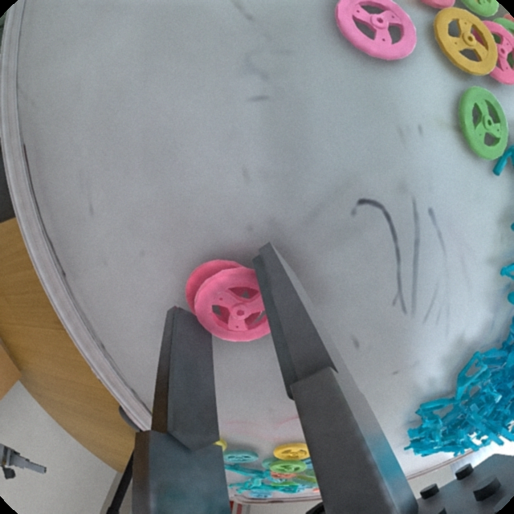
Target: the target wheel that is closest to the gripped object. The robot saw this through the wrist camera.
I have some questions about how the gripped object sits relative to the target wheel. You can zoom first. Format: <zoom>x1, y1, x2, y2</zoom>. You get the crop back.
<zoom>180, 210, 360, 390</zoom>
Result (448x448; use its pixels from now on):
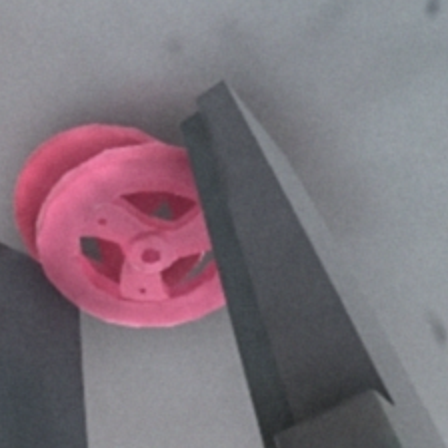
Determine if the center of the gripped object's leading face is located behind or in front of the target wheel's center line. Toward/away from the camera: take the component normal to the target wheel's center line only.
in front
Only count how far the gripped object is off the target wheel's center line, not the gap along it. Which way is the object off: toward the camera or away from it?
Toward the camera, 5 mm.
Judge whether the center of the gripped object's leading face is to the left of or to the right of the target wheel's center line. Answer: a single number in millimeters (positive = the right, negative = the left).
6
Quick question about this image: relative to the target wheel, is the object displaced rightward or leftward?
It's displaced rightward.
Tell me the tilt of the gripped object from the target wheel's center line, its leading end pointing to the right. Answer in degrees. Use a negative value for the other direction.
-11
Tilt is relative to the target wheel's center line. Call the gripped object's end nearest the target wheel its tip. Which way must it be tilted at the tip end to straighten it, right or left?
right
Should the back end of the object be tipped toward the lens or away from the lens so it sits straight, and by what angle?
Toward the lens, 3°
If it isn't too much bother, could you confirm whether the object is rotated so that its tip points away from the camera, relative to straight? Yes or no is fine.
No
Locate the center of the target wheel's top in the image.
(107, 227)
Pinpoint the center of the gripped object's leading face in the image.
(149, 232)
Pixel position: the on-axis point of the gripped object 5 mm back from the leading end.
(150, 256)
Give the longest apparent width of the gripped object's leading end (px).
217 px
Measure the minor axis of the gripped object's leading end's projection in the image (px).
168 px
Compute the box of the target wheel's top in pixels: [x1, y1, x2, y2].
[12, 137, 206, 303]
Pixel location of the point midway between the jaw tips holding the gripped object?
(120, 212)
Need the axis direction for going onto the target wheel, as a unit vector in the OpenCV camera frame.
[0.08, -0.37, 0.93]
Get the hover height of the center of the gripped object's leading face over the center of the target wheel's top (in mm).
5 mm
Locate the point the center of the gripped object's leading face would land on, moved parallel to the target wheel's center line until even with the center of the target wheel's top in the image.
(154, 214)
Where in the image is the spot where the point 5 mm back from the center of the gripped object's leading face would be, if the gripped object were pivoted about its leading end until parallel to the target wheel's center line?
(144, 253)
